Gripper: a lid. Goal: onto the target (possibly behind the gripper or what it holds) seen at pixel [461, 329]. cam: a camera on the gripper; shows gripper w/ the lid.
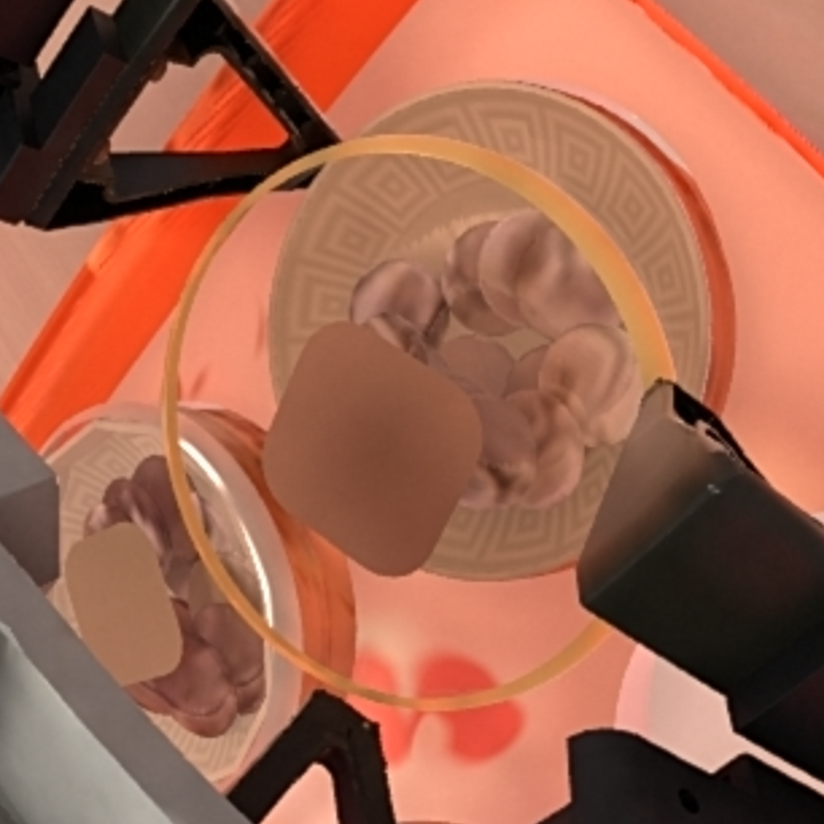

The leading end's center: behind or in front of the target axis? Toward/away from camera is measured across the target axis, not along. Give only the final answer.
Behind
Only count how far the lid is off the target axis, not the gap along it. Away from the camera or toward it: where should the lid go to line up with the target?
Toward it
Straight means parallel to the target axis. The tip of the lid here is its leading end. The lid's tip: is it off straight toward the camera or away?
Away, by 4°.
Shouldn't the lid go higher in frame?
Yes
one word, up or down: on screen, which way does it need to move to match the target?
up
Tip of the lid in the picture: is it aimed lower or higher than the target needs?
higher
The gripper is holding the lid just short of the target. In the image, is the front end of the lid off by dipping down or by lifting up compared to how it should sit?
up
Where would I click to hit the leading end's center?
(411, 425)
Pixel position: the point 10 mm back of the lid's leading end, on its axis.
(386, 431)
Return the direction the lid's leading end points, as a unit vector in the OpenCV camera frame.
[0.38, 0.01, 0.93]
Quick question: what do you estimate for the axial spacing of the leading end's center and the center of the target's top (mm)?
15.6 mm
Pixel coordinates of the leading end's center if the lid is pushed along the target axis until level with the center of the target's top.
(450, 421)
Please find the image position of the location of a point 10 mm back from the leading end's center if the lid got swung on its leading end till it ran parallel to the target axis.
(383, 427)
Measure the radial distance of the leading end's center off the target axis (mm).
19.8 mm
